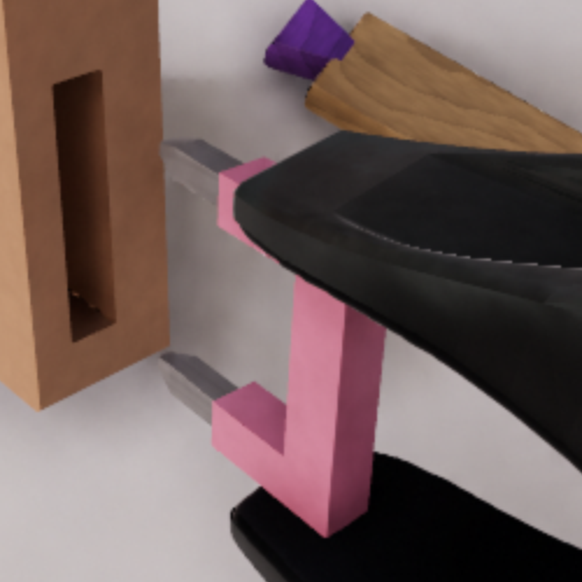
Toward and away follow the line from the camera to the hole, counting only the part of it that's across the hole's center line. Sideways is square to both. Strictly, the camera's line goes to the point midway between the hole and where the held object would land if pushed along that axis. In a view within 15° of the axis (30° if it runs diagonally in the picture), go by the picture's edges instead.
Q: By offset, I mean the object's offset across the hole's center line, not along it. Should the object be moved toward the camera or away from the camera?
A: toward the camera
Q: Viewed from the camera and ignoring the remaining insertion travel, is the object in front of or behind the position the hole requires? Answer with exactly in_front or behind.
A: behind
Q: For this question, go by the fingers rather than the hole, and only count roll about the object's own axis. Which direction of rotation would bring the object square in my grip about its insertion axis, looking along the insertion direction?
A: Counterclockwise
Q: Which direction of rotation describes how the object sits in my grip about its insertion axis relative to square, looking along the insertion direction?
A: Clockwise
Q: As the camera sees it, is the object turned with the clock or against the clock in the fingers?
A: with
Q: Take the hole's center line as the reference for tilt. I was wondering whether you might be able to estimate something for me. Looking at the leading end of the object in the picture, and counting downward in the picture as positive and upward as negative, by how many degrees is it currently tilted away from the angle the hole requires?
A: -2°
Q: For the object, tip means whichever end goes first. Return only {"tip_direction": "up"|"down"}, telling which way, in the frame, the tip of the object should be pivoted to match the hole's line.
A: {"tip_direction": "down"}
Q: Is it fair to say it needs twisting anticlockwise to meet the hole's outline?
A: Yes
